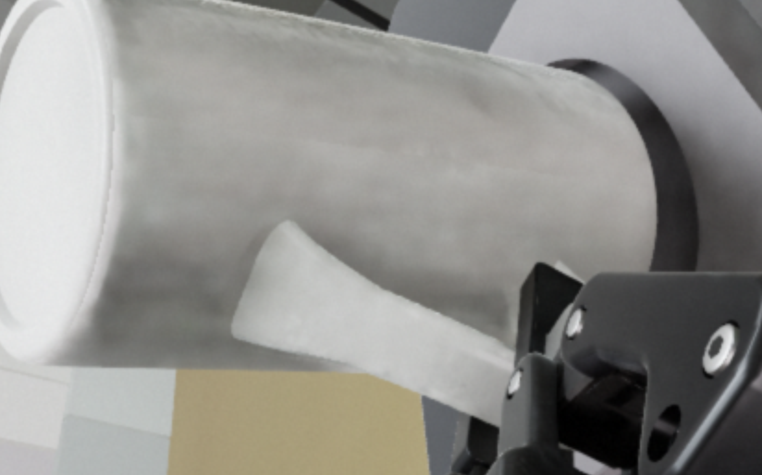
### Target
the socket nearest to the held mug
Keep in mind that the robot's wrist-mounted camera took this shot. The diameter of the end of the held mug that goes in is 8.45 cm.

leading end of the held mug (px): (536, 223)
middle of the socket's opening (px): (579, 214)
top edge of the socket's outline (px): (550, 62)
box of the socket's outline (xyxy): [486, 58, 698, 363]
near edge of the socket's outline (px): (694, 192)
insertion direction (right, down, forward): [0.74, -0.18, 0.65]
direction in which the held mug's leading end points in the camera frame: [0.67, 0.05, 0.74]
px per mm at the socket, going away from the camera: 2.3
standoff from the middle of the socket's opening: 17 mm
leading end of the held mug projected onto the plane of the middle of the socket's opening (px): (580, 214)
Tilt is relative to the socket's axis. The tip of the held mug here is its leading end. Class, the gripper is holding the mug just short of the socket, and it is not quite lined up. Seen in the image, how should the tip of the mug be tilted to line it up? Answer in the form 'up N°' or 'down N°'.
up 12.3°
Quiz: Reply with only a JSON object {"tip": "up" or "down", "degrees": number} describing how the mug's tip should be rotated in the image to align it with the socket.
{"tip": "up", "degrees": 12.3}
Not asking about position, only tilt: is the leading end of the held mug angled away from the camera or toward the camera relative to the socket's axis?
away
